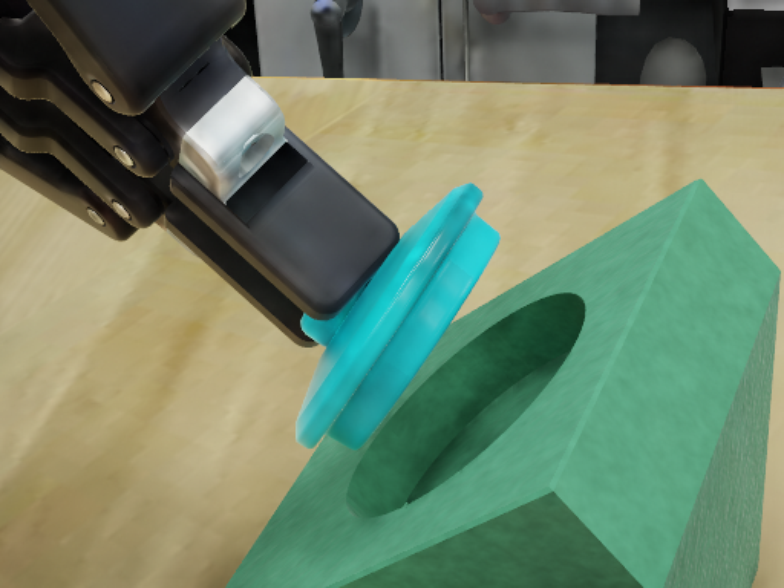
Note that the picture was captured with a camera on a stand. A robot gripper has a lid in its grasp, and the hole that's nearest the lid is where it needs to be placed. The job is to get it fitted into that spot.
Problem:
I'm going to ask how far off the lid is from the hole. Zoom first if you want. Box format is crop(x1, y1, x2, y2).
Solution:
crop(230, 128, 690, 588)
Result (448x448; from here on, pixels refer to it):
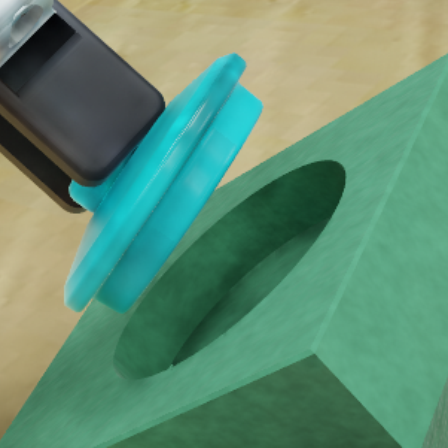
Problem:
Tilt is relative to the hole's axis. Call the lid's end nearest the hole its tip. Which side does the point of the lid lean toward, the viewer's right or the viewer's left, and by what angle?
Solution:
The viewer's right, 13°
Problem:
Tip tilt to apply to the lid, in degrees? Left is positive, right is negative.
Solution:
+13°
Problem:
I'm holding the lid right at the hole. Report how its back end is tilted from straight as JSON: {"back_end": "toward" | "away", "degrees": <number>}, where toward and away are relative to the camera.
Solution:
{"back_end": "away", "degrees": 11}
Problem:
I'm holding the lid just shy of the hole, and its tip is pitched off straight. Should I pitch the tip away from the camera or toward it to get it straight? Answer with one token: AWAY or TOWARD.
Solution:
AWAY
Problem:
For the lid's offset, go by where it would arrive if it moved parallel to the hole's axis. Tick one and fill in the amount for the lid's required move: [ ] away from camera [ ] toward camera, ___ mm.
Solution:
Away from camera, 7.3 mm
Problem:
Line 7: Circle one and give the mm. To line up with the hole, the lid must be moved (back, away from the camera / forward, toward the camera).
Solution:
Back, away from the camera, 7.3 mm
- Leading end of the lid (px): (193, 209)
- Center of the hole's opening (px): (226, 266)
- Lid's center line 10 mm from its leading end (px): (149, 179)
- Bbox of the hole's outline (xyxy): [113, 160, 345, 379]
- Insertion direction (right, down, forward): [0.67, 0.72, 0.21]
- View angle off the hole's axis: 73°
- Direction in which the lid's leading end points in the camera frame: [0.83, 0.56, 0.01]
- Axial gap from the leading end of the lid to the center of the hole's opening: 14.7 mm
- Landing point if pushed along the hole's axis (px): (244, 264)
